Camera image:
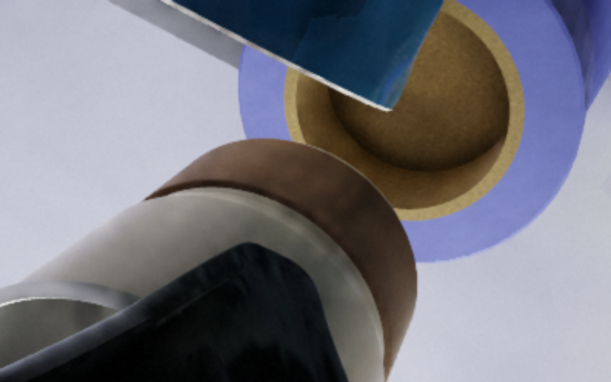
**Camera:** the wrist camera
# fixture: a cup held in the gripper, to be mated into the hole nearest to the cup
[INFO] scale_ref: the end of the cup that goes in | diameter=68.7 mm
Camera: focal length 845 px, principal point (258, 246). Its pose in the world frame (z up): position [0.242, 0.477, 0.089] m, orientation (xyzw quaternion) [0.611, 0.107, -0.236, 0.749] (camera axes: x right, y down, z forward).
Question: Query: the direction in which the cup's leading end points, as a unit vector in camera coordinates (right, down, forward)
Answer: [0.38, -0.44, 0.81]
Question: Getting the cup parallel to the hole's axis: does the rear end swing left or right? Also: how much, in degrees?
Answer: 0°
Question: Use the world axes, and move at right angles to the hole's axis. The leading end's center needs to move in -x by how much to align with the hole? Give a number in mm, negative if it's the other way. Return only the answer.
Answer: -1.9
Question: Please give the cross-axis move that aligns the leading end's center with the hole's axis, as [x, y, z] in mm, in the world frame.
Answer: [1.9, 4.0, -9.4]
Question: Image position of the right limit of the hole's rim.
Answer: (508, 127)
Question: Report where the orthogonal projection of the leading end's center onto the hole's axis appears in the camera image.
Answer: (311, 230)
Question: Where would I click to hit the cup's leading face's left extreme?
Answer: (176, 234)
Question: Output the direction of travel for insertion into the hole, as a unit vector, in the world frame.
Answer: [0.00, -0.92, -0.39]
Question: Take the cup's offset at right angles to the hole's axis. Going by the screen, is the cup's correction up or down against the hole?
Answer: The correction is up on the screen.
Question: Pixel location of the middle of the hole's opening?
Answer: (397, 111)
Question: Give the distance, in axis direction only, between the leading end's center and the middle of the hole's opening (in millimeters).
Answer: 86.1 mm
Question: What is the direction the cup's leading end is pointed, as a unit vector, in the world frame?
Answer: [0.01, -0.93, -0.36]
